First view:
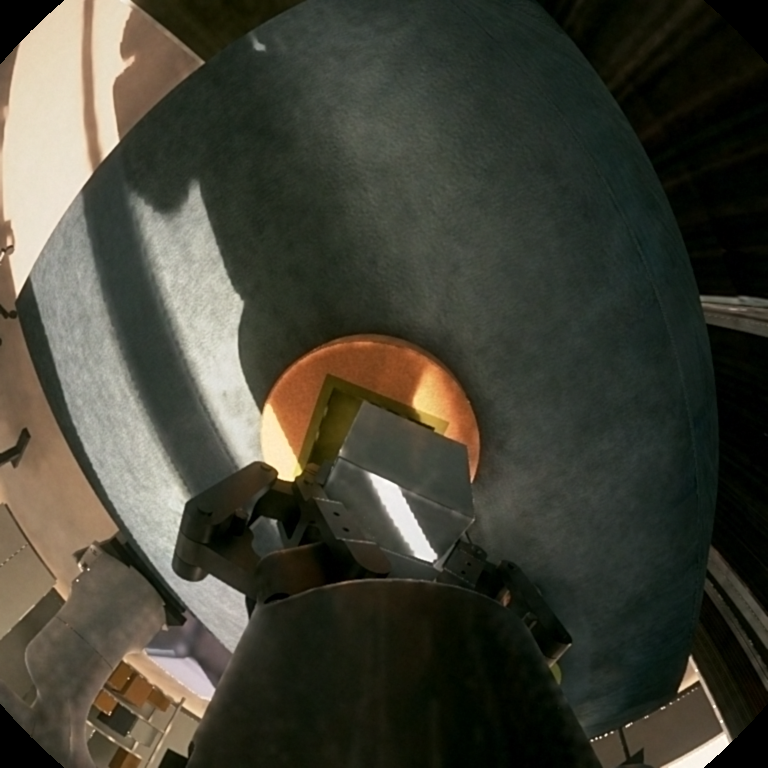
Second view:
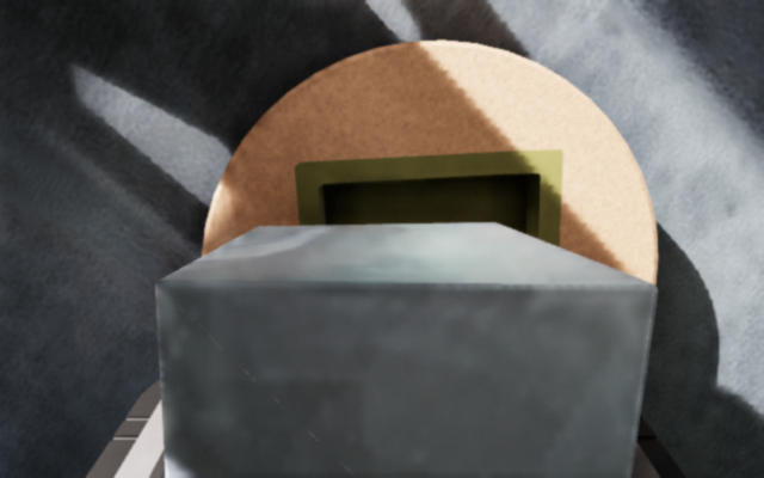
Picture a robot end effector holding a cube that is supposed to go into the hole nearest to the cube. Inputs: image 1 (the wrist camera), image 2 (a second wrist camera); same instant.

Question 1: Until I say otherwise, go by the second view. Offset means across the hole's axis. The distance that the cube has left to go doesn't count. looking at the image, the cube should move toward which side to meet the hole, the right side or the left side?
the right side
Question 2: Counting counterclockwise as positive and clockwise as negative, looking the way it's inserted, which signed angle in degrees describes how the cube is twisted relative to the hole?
-2°
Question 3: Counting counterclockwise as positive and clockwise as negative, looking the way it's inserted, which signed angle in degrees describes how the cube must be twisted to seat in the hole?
2°
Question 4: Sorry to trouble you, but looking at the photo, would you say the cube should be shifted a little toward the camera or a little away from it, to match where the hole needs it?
toward
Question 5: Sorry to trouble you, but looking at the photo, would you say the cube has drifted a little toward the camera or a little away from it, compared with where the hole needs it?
away
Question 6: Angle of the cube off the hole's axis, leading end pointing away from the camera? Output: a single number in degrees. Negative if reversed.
1
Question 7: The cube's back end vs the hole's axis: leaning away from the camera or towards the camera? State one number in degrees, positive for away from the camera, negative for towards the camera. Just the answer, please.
-1
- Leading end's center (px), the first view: (393, 468)
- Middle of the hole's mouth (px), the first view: (365, 453)
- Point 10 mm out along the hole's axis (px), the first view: (363, 459)
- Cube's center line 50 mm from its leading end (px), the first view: (385, 517)
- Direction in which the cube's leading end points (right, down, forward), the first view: [0.10, -0.28, 0.95]
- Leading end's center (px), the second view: (378, 337)
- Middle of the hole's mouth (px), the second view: (432, 285)
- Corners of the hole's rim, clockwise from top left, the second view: (318, 183), (540, 172), (534, 377), (334, 388)
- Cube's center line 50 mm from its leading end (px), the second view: (381, 448)
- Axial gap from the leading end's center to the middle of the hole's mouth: 21.1 mm
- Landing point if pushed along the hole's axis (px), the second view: (377, 311)
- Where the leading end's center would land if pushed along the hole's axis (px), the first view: (395, 453)
